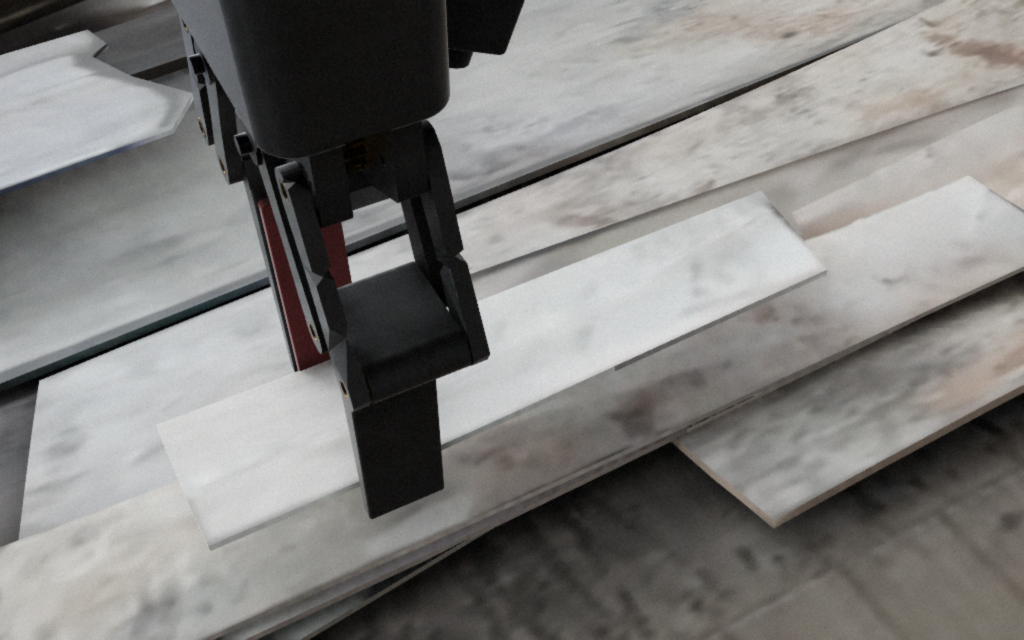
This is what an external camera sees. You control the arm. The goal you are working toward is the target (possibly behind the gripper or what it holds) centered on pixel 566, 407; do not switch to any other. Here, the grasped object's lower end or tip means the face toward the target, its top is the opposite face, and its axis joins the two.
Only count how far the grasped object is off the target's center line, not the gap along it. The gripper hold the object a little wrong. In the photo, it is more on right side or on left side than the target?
Left side
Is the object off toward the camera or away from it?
away
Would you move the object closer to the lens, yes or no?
Yes
